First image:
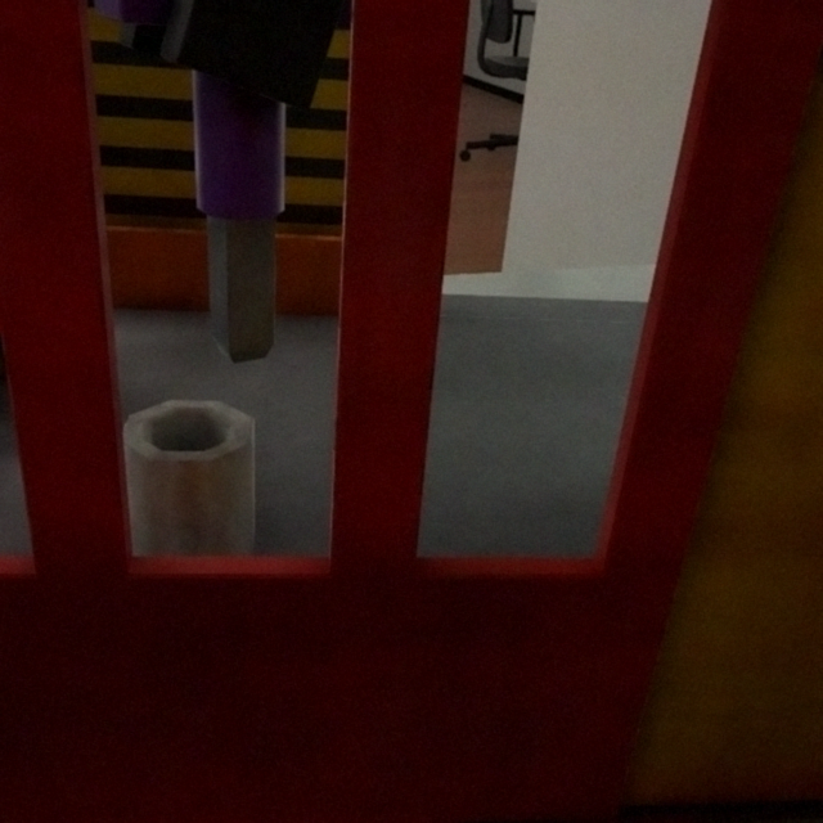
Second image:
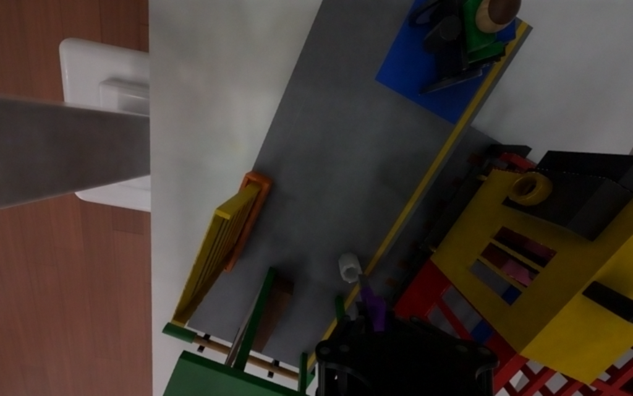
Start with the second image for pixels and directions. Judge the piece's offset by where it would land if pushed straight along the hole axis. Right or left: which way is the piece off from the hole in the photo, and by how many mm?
Right, 8.8 mm

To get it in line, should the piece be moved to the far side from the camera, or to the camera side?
To the far side from the camera, 5.0 mm.

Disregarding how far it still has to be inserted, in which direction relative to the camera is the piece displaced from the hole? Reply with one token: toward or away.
toward

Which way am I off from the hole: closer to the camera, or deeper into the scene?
Closer to the camera.
